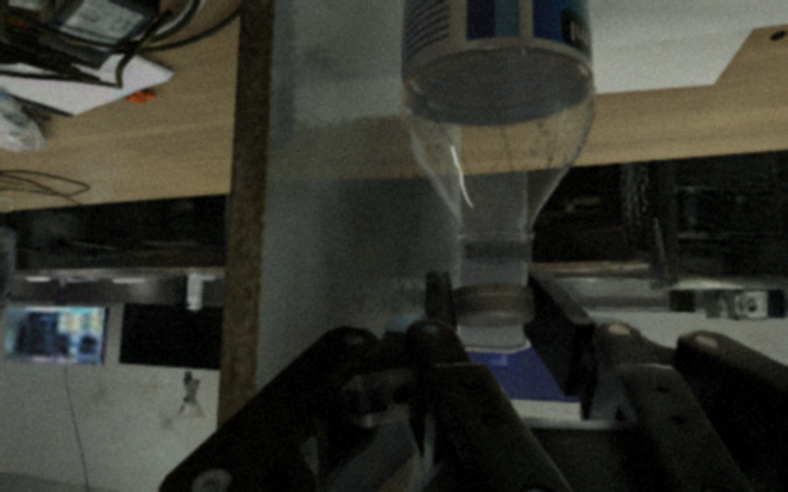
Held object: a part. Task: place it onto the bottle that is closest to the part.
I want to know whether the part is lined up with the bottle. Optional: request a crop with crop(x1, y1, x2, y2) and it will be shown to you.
crop(430, 200, 590, 360)
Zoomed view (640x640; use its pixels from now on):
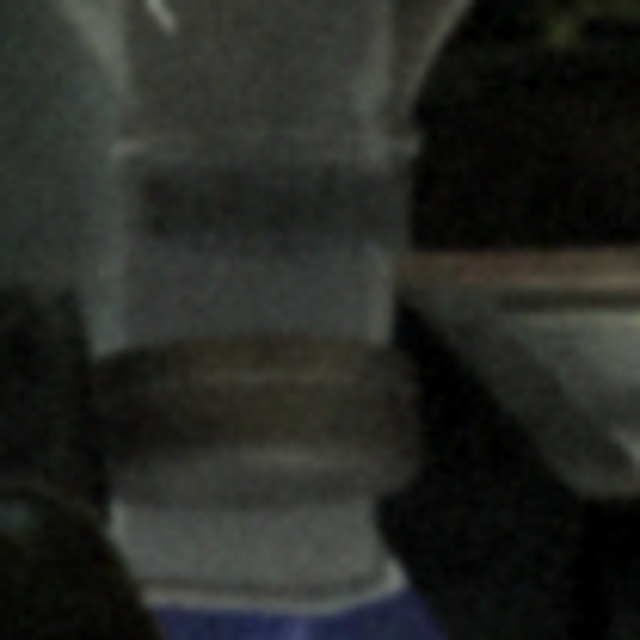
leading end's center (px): (243, 369)
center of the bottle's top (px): (262, 247)
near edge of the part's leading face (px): (240, 334)
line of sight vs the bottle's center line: 84°
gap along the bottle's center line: 11 mm
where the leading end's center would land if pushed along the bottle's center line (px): (242, 234)
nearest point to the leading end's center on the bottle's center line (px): (263, 374)
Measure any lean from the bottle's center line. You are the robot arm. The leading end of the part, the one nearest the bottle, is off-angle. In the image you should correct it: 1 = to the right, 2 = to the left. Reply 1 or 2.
1
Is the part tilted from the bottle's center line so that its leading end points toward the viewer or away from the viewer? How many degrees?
away, 9°
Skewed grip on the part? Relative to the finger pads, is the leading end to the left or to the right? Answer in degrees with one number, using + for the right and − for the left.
-1
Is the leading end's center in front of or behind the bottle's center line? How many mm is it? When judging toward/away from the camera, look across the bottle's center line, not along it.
Hard to tell from this view: somewhere between 30 mm in front and 7 mm in front. I'd look again from closer, or from another side.
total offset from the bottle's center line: 11 mm
